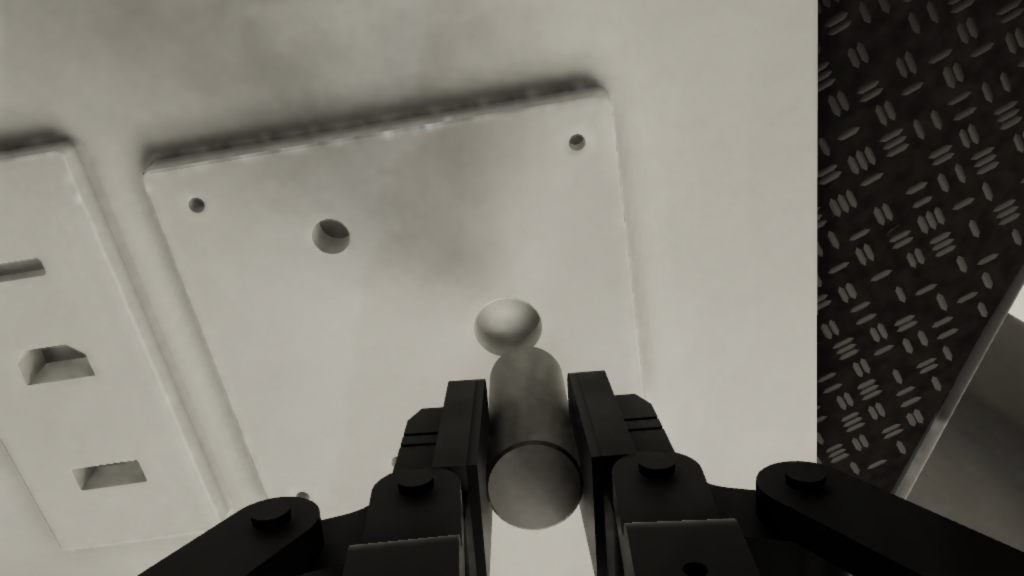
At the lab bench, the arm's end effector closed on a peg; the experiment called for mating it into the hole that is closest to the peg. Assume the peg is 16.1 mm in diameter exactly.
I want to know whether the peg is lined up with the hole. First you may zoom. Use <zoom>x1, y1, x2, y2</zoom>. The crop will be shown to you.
<zoom>320, 156, 740, 576</zoom>
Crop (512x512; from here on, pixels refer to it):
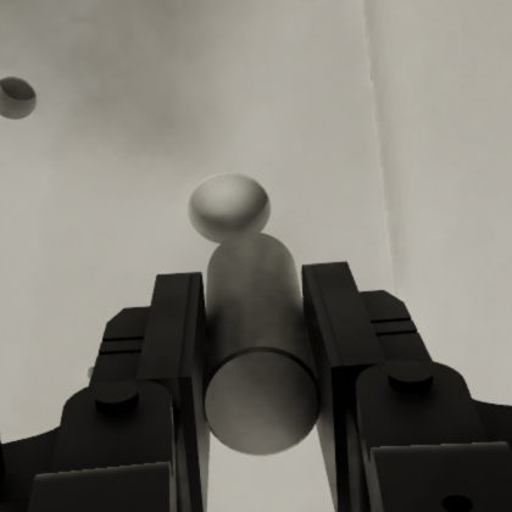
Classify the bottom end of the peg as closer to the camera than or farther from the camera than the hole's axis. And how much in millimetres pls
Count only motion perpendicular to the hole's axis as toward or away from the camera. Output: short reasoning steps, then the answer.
Leading end at (251, 273), hole at (228, 209)
Gap along the axis ≈ 30.6 mm
Pushed straight in, it lands at (247, 191)
Its miss has a component of 17.6 px closer to the camera
Scale that way ≈ 4.18 px/mm
Offset = 17.6 / 4.18 = 4.2 mm
Answer: 4.2 mm closer
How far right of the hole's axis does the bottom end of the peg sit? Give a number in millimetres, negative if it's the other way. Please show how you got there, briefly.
Leading end at (251, 273), hole at (228, 209)
Gap along the axis ≈ 30.6 mm
Pushed straight in, it lands at (247, 191)
Its miss has a component of 19.7 px right
Scale that way ≈ 4.8 px/mm
Offset = 19.7 / 4.8 = 4.1 mm
Answer: 4.1
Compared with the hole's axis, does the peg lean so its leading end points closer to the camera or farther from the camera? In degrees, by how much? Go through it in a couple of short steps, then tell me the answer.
If it were straight, the peg would be seen about 34° from end-on
It's seen about 21° from end-on
Its rear end leans 34 - 21 = 13° closer to the camera, so its leading end points farther from the camera
Answer: 13° farther
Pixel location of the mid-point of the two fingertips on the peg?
(257, 346)
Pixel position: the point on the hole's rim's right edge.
(270, 208)
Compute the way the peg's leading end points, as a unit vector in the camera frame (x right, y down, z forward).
[-0.01, -0.25, 0.97]
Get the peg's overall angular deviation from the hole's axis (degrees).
13
